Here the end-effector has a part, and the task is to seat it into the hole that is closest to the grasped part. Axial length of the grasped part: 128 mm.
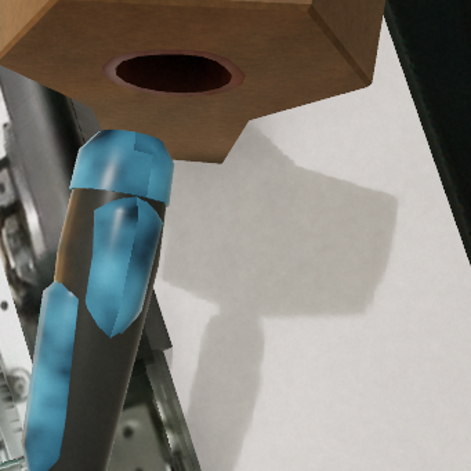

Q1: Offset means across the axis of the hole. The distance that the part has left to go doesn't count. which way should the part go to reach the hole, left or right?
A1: right

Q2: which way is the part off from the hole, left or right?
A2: left

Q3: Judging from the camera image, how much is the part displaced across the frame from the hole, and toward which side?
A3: 5.2 mm toward the left

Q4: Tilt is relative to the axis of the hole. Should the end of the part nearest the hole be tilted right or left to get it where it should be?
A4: left

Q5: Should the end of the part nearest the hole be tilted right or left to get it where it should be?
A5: left

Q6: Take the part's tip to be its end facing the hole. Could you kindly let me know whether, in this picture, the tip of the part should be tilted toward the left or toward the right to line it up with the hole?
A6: The tip should be tilted toward the left.
